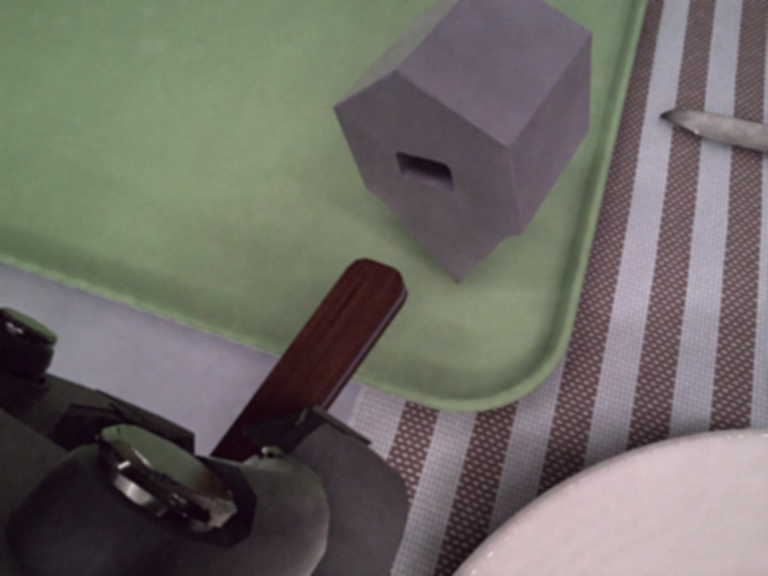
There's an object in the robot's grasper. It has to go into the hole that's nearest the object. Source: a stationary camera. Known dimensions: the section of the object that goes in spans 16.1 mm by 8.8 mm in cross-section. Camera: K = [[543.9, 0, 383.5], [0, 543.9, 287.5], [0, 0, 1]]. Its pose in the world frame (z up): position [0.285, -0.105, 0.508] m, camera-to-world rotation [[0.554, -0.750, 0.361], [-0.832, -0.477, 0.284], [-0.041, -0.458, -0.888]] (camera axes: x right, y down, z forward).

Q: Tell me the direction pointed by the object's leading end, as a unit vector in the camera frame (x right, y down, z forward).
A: [0.54, -0.76, 0.37]
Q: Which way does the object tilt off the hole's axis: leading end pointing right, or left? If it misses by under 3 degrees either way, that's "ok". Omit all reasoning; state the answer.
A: ok
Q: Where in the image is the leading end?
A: [386, 270]
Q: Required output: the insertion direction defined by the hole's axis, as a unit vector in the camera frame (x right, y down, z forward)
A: [0.55, -0.75, 0.36]
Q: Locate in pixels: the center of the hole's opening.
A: [424, 171]
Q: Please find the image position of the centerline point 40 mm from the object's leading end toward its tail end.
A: [289, 406]
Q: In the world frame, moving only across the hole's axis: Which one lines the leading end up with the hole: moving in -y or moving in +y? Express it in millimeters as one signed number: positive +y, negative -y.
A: 7
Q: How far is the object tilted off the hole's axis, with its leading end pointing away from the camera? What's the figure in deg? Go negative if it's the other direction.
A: 1
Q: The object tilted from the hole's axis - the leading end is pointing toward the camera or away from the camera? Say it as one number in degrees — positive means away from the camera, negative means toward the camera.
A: 1
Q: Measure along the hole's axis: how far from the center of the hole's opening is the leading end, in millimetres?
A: 30 mm
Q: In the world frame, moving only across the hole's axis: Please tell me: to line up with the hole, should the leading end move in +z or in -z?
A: +z
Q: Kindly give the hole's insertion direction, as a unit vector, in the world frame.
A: [1.00, 0.00, 0.00]
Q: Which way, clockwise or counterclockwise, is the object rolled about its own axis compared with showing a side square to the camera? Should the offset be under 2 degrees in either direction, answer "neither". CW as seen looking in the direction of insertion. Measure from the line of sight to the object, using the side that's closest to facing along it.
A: Counterclockwise
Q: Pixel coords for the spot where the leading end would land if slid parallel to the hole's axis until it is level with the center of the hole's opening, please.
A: [447, 189]
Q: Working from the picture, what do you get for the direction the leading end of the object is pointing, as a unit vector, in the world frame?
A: [1.00, 0.02, 0.00]
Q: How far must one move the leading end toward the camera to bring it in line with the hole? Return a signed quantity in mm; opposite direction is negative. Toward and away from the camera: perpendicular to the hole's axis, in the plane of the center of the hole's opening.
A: 0
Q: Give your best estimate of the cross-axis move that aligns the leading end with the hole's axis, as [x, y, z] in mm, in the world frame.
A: [0.0, 7.1, 2.7]
